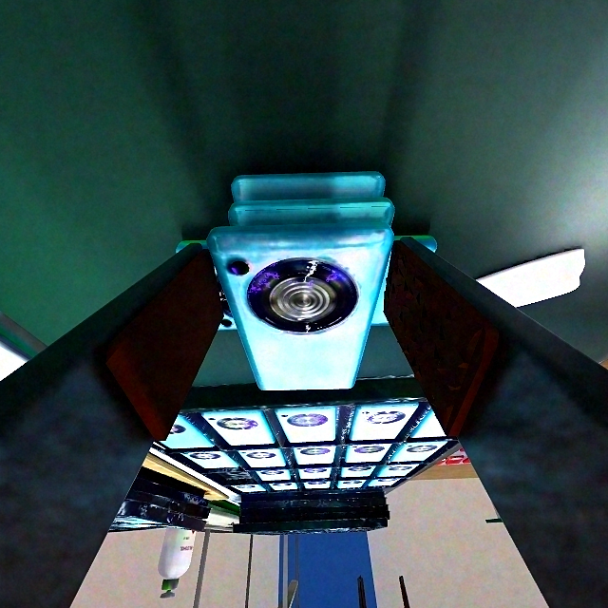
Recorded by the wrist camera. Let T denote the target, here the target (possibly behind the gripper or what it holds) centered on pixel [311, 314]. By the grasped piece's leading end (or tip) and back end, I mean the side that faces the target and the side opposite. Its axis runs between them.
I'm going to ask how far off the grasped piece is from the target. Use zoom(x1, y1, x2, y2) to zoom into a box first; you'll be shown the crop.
zoom(120, 80, 490, 450)
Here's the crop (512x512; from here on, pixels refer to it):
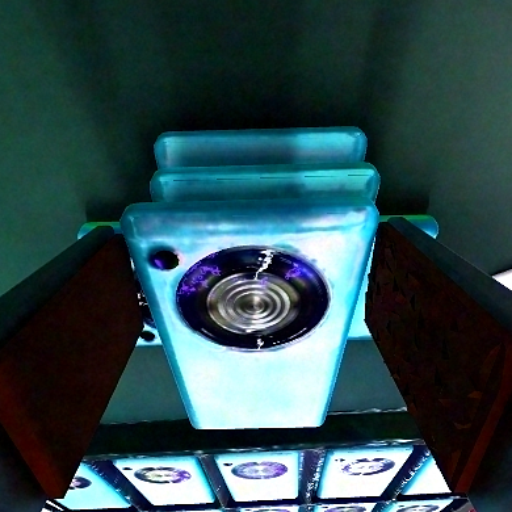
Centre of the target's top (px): (264, 324)
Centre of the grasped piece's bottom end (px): (254, 342)
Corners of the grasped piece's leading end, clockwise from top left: (119, 200), (378, 193), (322, 413), (193, 416)
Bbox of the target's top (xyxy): [149, 179, 381, 400]
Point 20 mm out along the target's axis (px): (267, 375)
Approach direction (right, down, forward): [-0.03, -0.75, 0.66]
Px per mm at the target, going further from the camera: 1.9
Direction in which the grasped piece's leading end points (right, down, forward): [-0.01, -0.75, 0.66]
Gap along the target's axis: 7 mm
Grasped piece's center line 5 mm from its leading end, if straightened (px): (255, 355)
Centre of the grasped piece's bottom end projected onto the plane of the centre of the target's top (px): (254, 324)
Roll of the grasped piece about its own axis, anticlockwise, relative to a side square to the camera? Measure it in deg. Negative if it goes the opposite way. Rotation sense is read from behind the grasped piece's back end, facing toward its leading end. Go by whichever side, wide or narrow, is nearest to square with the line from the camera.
0.9
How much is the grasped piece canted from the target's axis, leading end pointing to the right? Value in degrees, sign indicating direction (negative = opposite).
1.0
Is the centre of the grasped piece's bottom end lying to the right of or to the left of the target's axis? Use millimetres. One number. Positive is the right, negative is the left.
-4
